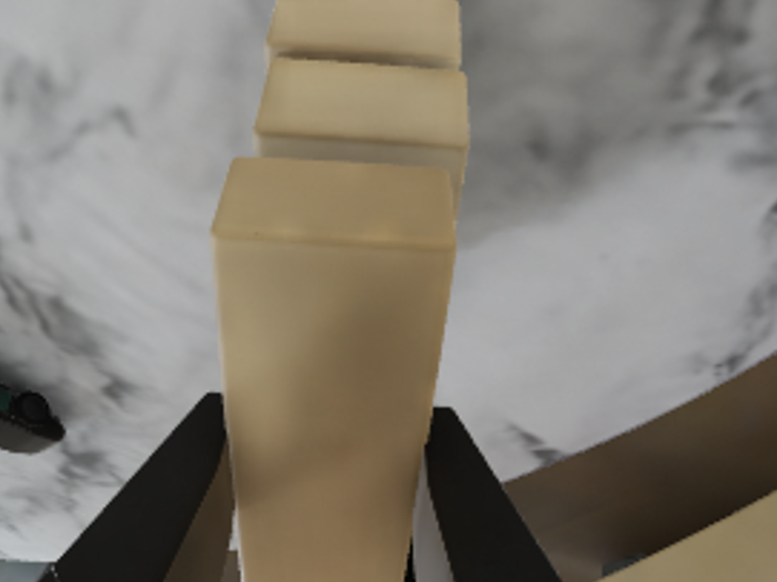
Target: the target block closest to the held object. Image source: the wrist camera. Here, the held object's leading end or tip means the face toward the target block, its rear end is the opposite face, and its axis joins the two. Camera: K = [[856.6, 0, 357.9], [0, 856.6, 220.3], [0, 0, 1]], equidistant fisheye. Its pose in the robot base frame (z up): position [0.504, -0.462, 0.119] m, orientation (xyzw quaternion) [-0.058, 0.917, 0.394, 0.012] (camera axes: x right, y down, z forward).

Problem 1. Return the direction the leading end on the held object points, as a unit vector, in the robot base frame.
[0.01, 0.19, -0.98]
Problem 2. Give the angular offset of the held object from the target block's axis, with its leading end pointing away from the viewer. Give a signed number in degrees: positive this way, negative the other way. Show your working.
If it were straight, the held object would be seen about 58° from end-on
It's seen about 47° from end-on
Its rear end leans 58 - 47 = 11° toward the viewer, so its leading end points away from the viewer
Answer: +11
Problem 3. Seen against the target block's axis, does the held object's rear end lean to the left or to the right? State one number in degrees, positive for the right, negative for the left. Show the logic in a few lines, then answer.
Leading end at (331, 395)
10 mm back along its center line: (326, 453)
If it were straight, that would be at (324, 461)
The difference has a component of 1.5 px to the right
At about 7.99 px/mm, that's 1.5 / 7.99 = 0.2 mm
Its rear end leans asin(0.2 / 10) = 1° that way, so its leading end points to the left
Answer: +1
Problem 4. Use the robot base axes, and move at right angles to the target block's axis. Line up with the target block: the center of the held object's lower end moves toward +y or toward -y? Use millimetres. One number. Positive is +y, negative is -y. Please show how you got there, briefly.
Move to the right ≈ 1.9 mm, along [-1.00, -0.03, 0.00]
Move away from the viewer ≈ 2.8 mm, along [-0.03, 1.00, 0.00]
y: 1.9 × -0.03 + 2.8 × 1.0 = 2.7 mm
Answer: +2.7
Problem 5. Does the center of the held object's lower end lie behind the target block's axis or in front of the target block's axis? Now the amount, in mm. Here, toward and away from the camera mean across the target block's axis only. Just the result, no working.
2.8 mm in front
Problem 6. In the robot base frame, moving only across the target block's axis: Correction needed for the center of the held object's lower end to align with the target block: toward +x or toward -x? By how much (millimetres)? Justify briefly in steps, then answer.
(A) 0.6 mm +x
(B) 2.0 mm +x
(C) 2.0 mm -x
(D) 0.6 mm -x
Move to the right ≈ 1.9 mm, along [-1.00, -0.03, 0.00]
Move away from the viewer ≈ 2.8 mm, along [-0.03, 1.00, 0.00]
x: 1.9 × -1.0 + 2.8 × -0.03 = -2.0 mm
Answer: C
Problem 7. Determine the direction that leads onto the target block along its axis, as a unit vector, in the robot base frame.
[0.00, 0.00, -1.00]
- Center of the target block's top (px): (351, 331)
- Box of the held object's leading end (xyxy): [230, 151, 450, 548]
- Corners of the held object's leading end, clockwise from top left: (230, 151), (450, 164), (397, 548), (254, 539)
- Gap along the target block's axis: 12.9 mm
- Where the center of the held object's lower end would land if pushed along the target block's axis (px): (338, 318)
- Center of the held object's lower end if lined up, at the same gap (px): (344, 407)
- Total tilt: 11 degrees
